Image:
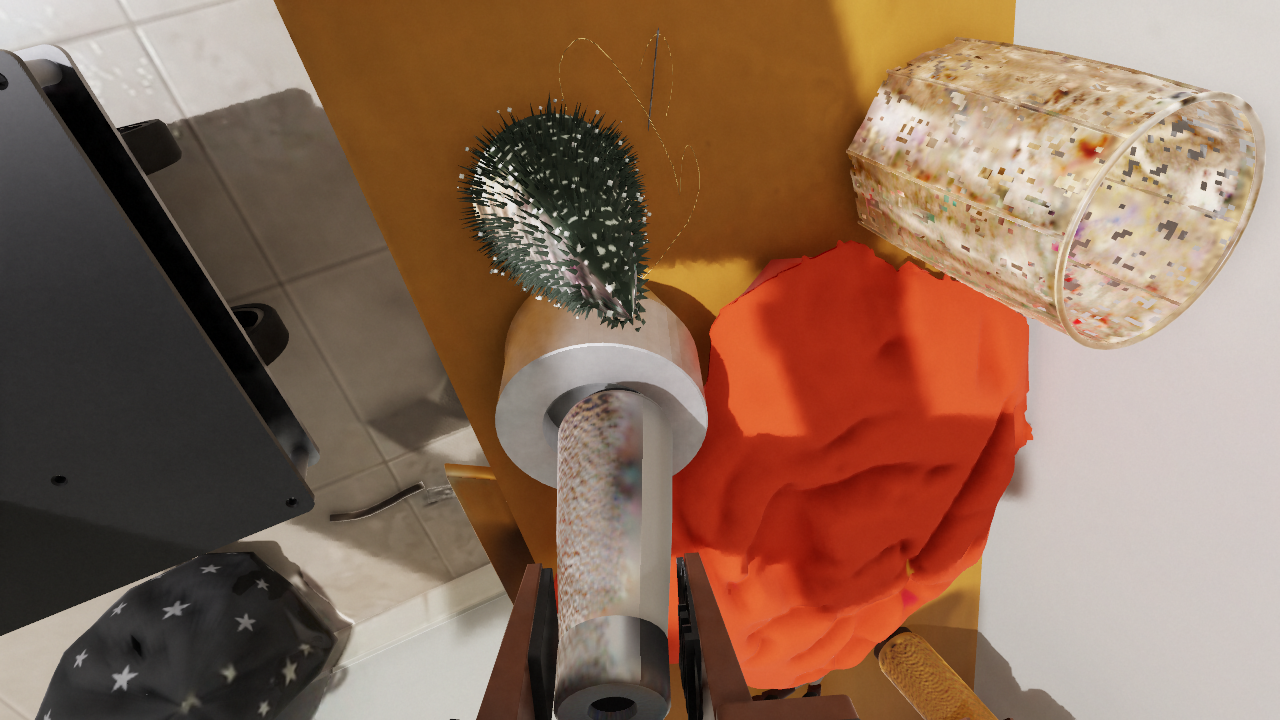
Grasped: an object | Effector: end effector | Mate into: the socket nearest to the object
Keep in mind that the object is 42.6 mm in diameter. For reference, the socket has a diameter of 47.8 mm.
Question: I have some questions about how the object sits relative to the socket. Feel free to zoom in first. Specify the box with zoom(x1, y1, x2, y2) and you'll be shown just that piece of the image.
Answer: zoom(320, 80, 960, 720)
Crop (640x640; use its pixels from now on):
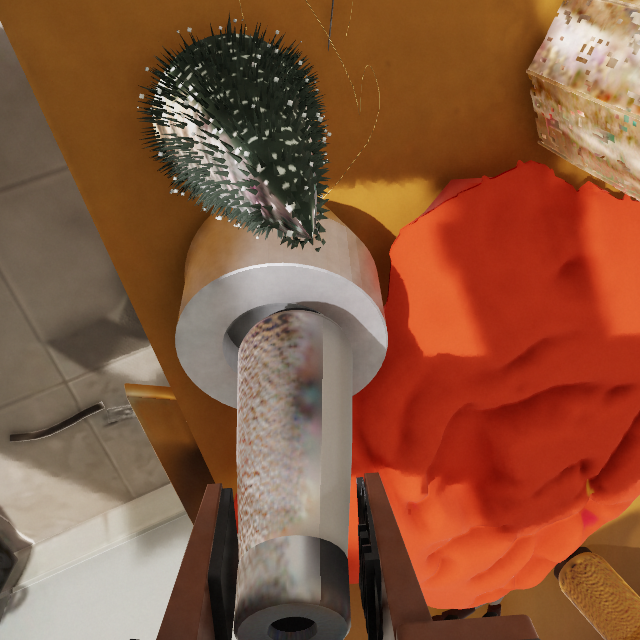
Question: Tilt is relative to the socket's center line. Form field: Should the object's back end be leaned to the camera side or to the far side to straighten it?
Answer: The back end should be leaned 2° to the far side.
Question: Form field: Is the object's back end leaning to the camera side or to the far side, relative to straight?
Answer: The back end leans 2° to the camera side.
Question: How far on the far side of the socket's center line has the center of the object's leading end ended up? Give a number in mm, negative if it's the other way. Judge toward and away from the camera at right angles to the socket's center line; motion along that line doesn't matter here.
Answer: -10.1
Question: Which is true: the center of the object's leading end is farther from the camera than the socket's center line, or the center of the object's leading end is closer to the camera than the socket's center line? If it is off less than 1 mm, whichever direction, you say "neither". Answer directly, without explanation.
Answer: closer
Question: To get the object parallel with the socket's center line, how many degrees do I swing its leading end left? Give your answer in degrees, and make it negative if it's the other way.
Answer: 1
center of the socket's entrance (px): [282, 348]
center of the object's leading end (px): [295, 339]
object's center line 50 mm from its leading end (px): [295, 441]
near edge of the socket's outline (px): [281, 302]
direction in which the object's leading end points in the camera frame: [-0.03, -0.59, 0.80]
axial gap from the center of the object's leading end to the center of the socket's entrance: 5.3 mm
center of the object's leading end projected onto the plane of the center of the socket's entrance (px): [295, 329]
